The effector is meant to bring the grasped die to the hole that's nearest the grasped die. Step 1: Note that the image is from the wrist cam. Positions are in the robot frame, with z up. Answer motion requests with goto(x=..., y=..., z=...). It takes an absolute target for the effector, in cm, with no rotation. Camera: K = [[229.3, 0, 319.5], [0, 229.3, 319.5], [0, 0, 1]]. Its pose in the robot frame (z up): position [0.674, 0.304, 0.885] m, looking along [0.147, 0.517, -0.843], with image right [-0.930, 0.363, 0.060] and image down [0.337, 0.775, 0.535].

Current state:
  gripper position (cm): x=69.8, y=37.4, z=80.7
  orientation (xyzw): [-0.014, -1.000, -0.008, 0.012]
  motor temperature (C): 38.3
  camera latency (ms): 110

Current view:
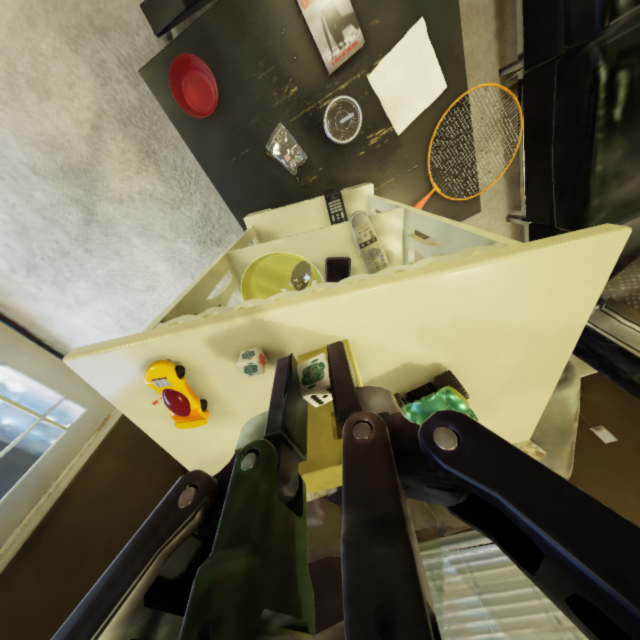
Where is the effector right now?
x=69.8, y=37.4, z=80.7

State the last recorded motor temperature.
38.3 C

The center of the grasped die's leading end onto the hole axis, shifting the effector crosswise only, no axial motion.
goto(x=69.8, y=37.4, z=80.7)
